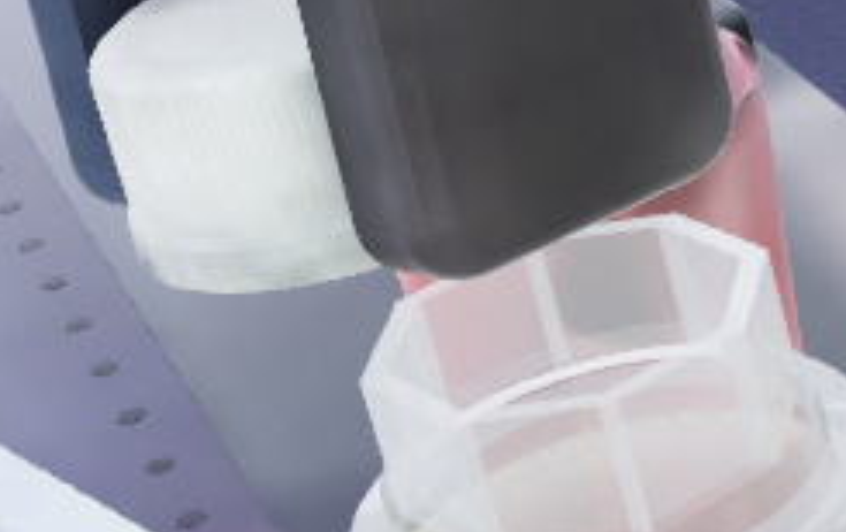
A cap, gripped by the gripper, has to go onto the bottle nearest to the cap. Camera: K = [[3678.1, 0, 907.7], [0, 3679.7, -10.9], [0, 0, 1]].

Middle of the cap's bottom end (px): (385, 179)
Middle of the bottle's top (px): (565, 315)
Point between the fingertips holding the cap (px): (407, 183)
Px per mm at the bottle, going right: 18.0
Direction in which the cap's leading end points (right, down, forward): [0.26, 0.92, 0.30]
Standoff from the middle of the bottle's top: 6.3 mm
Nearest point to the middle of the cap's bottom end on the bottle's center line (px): (538, 216)
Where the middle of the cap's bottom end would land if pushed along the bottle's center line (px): (412, 274)
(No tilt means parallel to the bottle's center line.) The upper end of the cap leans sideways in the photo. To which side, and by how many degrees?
Left, 2°
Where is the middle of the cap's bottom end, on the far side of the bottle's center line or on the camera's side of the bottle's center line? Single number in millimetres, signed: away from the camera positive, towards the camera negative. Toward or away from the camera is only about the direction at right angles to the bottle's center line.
10.8
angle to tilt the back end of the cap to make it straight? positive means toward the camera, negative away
+5°
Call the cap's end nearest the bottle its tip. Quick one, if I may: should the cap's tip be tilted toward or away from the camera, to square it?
Away
